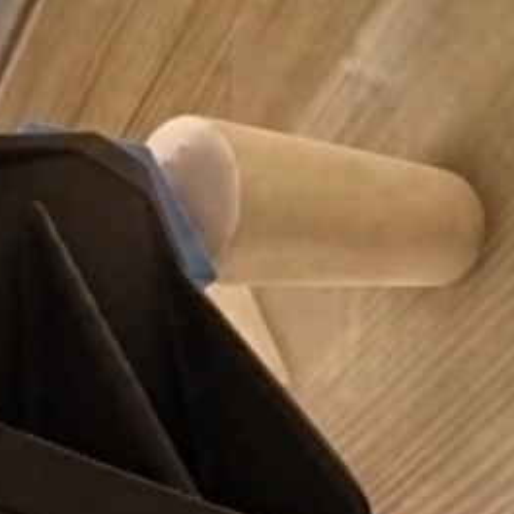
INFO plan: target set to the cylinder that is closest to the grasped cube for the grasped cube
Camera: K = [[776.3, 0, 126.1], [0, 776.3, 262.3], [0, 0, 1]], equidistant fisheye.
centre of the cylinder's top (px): (176, 199)
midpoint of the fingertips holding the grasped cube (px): (47, 216)
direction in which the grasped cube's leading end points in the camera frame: [0.61, 0.01, 0.79]
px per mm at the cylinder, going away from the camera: 3.7
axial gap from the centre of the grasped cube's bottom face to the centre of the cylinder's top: 7.6 mm
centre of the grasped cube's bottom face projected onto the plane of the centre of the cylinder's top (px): (156, 257)
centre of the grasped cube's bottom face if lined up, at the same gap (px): (142, 195)

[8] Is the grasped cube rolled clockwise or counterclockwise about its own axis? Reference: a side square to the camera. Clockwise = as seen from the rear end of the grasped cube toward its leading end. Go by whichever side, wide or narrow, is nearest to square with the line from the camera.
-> counterclockwise

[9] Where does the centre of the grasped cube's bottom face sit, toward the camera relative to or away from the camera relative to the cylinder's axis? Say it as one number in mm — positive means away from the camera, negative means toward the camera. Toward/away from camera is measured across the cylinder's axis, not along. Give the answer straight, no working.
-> +4.4

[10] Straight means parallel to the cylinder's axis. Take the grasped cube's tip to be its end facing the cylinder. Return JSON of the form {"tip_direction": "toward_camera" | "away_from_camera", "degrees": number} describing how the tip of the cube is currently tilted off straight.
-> {"tip_direction": "away_from_camera", "degrees": 15}

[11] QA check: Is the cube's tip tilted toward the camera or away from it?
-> The tip is tilted 15° away from the camera.

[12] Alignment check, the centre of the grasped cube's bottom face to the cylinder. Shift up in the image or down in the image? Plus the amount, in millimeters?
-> up, 10.5 mm

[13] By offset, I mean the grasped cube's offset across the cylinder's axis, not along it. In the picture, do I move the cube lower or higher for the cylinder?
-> Move it higher in the picture.
